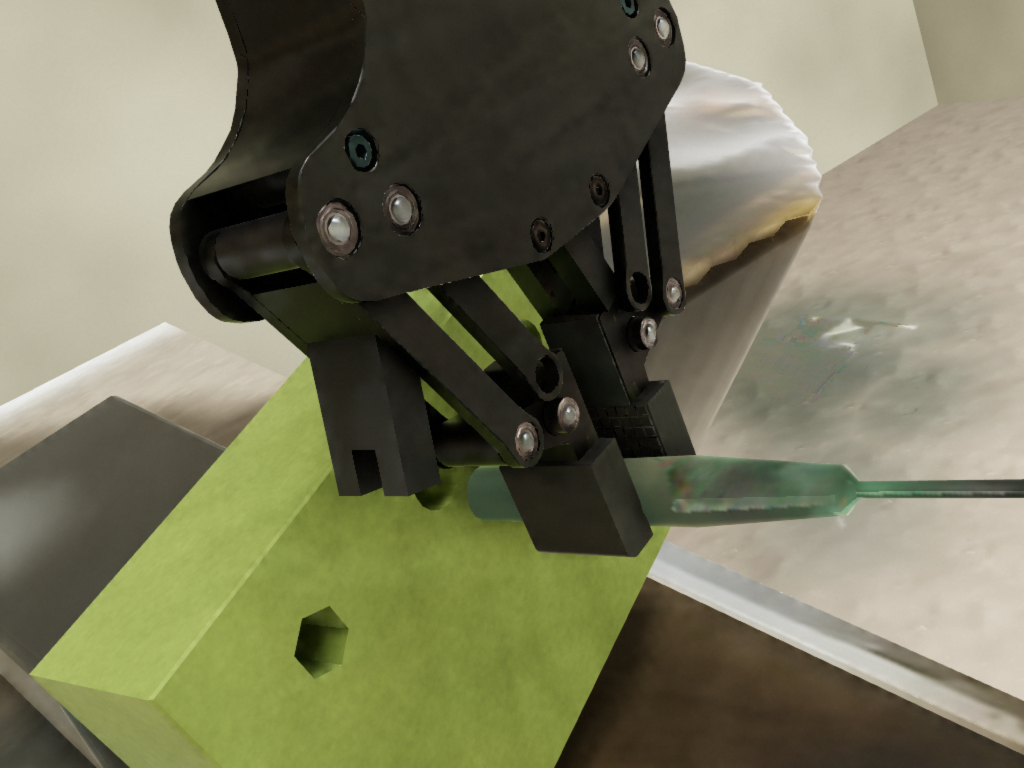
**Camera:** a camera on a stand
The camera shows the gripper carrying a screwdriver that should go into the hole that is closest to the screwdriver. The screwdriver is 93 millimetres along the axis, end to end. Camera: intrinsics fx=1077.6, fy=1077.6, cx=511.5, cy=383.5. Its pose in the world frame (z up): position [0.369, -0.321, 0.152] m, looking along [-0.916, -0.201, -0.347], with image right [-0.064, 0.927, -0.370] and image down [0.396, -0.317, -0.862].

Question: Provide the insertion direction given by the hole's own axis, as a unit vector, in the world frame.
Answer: [-0.51, -0.86, 0.00]
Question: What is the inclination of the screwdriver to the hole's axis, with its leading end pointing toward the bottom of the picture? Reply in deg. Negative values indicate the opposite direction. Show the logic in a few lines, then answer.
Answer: Leading end at [481, 492]
50 mm back along its center line: [729, 491]
If it were straight, that would be at [730, 491]
The difference has a component of 0.4 px toward the bottom of the picture
At about 6.7 px/mm, that's 0.4 / 6.7 = 0.1 mm
Its tail end leans asin(0.1 / 50) = 0° that way
Final answer: 0
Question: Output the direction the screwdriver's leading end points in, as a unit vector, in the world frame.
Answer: [-0.51, -0.86, 0.00]
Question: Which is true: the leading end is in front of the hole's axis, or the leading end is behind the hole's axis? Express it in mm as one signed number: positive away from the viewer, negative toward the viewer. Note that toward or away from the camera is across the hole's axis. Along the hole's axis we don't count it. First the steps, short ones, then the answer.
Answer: Leading end at [481, 492], hole at [435, 478]
Gap along the axis ≈ 6.4 mm
Pushed straight in, it lands at [455, 492]
Its miss has a component of 20.2 px away from the viewer
Scale that way ≈ 3.81 px/mm
Offset = 20.2 / 3.81 = 5.3 mm
Final answer: 5.3
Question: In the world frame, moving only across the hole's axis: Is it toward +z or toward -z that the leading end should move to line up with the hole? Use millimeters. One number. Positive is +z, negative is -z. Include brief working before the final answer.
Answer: Move toward the bottom of the picture ≈ -2.7 mm, along [0.48, -0.28, -0.83]
Move away from the viewer ≈ -5.3 mm, along [-0.71, 0.42, -0.56]
z: -2.7 × -0.83 + -5.3 × -0.56 = 5.2 mm
Final answer: 5.2
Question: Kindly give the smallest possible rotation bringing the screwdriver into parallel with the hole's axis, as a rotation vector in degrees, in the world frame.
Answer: [0, 0, 0]
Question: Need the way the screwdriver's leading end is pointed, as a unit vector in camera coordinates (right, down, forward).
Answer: [-0.76, 0.07, 0.64]
